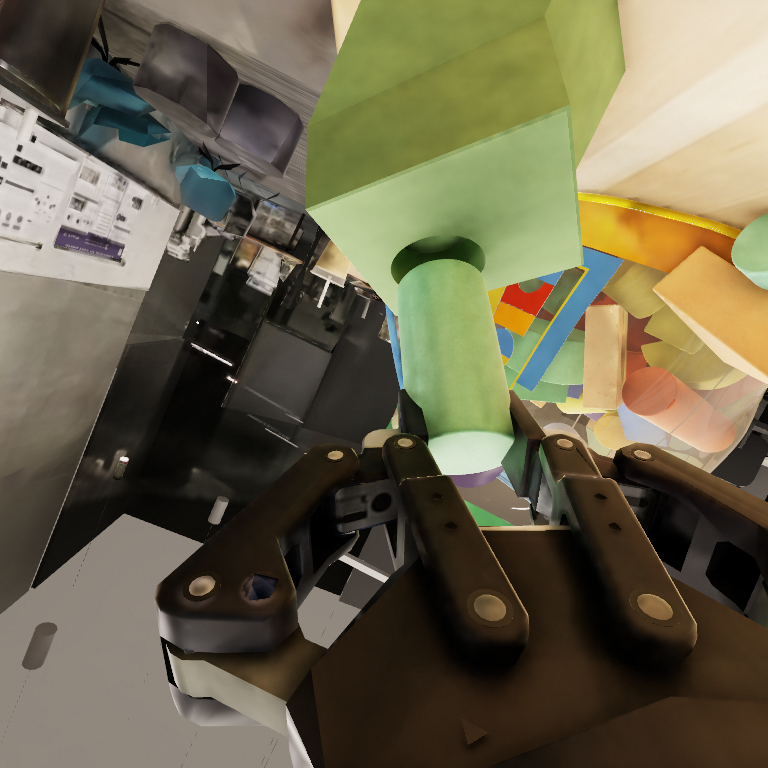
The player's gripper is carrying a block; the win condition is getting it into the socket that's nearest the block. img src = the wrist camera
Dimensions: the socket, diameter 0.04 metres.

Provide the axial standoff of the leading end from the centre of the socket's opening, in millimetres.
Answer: 12 mm
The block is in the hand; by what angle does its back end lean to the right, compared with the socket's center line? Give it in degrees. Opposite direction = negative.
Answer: +1
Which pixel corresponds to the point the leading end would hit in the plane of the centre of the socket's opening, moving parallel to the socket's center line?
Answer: (437, 268)
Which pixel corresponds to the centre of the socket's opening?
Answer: (437, 267)
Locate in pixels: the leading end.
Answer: (440, 291)
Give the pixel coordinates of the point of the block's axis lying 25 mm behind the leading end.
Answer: (446, 339)
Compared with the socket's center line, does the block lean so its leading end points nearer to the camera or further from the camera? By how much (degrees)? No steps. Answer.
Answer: Further, 9 degrees
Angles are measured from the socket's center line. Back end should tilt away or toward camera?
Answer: away
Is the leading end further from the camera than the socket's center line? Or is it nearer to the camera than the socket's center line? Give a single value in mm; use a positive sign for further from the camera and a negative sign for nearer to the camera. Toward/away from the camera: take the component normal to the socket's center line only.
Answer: +1
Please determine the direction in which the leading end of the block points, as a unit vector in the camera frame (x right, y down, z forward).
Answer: [-0.03, -0.85, 0.53]
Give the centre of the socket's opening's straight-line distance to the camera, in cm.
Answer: 20.4 cm
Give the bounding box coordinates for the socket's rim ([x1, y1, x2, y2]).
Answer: [390, 235, 485, 294]
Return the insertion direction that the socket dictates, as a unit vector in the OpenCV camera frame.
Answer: [-0.05, -0.92, 0.39]
